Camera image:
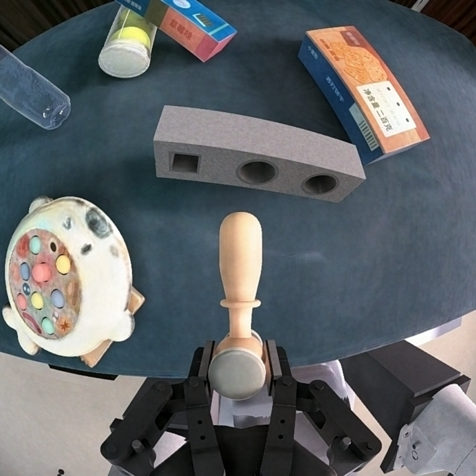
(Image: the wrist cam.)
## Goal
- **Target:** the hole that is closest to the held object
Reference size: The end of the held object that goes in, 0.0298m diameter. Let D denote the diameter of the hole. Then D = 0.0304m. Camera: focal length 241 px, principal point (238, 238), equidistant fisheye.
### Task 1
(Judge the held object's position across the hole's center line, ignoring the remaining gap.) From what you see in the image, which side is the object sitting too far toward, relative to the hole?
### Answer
The left
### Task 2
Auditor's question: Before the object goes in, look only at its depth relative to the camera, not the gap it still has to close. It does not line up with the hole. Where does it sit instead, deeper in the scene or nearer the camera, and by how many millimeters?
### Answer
Nearer the camera, 7 mm
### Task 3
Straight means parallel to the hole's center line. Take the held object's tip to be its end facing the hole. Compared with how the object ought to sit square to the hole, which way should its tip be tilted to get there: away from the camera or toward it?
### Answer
Away from the camera
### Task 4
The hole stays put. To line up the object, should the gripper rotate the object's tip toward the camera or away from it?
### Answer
Rotate the tip 12° away from the camera.
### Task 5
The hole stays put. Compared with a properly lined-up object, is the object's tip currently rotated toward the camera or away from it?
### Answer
The tip is rotated 12° toward the camera.
